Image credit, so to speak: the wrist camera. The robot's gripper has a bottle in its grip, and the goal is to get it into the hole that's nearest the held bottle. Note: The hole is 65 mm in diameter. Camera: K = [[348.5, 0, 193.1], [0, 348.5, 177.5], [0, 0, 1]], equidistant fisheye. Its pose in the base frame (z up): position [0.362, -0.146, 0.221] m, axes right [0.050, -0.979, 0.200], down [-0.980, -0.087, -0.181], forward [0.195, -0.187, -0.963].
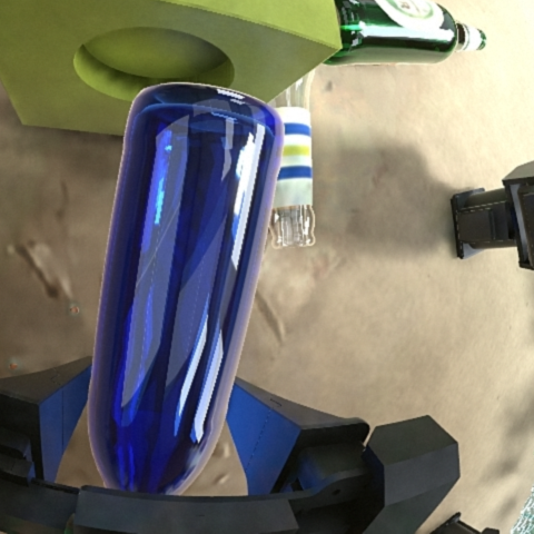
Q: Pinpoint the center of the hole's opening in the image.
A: (153, 73)
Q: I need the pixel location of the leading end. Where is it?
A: (211, 103)
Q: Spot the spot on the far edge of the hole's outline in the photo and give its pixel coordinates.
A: (156, 104)
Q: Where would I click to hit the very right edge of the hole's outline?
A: (233, 79)
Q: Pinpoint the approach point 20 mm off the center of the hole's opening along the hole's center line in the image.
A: (149, 119)
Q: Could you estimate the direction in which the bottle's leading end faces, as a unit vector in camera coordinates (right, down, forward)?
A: [0.18, -0.98, 0.02]
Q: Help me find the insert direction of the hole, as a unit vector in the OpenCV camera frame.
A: [0.05, -0.98, 0.19]
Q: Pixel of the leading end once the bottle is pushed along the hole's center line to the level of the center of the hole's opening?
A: (211, 81)
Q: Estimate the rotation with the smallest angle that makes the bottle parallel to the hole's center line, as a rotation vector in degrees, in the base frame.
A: [0, 11, 5]
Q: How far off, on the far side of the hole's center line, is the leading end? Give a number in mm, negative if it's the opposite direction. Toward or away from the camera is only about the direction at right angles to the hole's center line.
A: +4
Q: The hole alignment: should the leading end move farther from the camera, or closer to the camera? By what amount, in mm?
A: 4 mm closer
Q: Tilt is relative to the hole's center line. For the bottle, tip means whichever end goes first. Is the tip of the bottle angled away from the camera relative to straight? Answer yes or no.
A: no
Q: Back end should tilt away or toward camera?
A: toward
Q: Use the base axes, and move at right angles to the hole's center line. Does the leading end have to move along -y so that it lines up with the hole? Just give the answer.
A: No
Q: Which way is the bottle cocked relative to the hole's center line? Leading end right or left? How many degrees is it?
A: 7° right
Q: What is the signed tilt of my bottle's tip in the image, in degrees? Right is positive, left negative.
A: 7°
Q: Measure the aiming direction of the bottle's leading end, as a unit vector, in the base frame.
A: [0.98, -0.09, 0.20]
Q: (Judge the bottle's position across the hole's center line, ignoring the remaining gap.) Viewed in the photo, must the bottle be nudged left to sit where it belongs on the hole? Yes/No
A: Yes
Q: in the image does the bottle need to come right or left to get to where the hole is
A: left
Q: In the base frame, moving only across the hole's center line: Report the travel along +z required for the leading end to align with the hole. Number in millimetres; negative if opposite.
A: 0
